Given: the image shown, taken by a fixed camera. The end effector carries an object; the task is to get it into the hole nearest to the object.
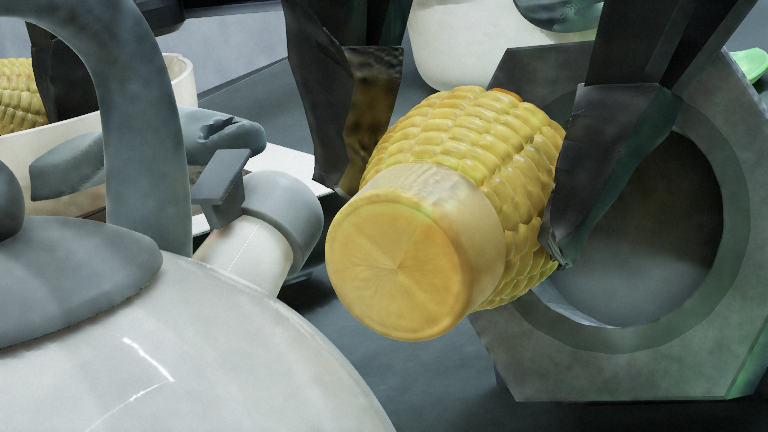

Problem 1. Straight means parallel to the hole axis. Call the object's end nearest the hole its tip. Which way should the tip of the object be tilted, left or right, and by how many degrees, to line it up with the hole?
Left, 7 degrees
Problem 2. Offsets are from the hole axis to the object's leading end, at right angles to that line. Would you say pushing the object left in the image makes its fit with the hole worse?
Yes
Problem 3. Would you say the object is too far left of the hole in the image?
Yes
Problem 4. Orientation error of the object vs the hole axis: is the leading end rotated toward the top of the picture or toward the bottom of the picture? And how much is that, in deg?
up, 26°
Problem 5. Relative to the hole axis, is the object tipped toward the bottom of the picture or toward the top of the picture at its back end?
down
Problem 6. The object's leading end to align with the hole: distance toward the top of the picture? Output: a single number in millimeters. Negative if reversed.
-4.6
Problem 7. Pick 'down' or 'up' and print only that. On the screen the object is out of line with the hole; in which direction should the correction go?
down
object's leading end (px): (487, 184)
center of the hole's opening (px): (612, 217)
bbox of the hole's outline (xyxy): [506, 108, 723, 328]
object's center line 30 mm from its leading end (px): (419, 247)
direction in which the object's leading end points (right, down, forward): [0.42, -0.36, 0.83]
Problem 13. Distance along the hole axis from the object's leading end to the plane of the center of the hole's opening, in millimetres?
Can't tell exactly from nearly end-on: about 14 to 45 mm. A look from the side would help.
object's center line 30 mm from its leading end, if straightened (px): (434, 165)
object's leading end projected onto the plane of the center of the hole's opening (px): (521, 196)
